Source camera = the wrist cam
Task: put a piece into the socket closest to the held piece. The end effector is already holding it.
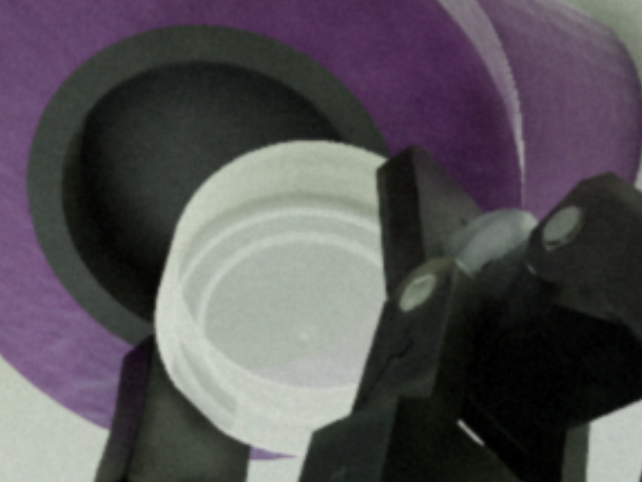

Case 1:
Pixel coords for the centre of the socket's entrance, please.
(212, 208)
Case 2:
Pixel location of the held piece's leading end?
(314, 273)
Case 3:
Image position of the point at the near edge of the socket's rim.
(257, 71)
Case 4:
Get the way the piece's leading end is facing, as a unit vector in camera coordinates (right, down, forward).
[0.05, -0.50, 0.86]
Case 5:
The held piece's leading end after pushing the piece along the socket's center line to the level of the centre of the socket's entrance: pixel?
(318, 256)
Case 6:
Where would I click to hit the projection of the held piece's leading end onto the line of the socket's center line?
(205, 224)
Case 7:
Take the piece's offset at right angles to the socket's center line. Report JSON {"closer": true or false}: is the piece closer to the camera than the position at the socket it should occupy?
{"closer": false}
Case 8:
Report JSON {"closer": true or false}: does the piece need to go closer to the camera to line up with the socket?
{"closer": true}
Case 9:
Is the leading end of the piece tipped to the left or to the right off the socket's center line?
Left
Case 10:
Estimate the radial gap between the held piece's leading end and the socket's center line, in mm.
18.1 mm
